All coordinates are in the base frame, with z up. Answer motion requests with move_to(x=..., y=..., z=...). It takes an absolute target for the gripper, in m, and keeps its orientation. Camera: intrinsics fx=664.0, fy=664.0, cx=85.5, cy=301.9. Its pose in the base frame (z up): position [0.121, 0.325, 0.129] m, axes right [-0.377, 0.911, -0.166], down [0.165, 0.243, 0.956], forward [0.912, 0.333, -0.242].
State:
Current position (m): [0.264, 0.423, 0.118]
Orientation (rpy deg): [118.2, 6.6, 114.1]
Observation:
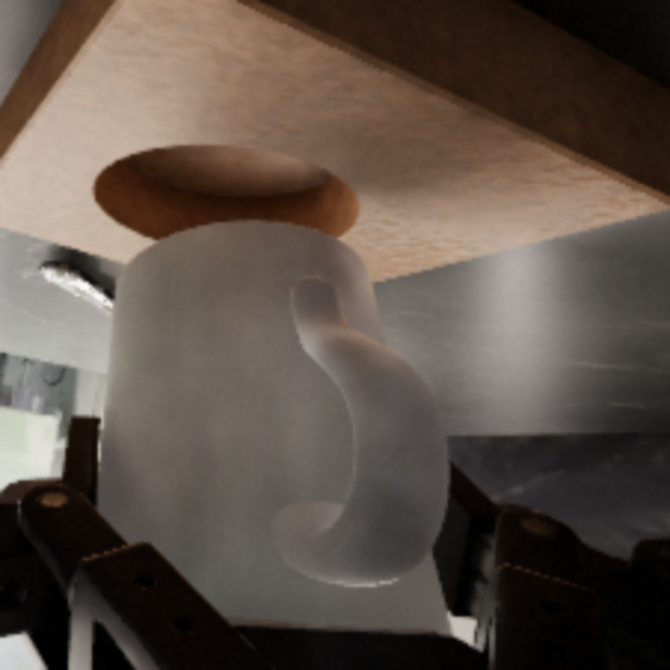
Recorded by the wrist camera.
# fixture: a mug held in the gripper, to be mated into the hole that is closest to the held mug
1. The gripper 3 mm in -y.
move_to(x=0.264, y=0.420, z=0.118)
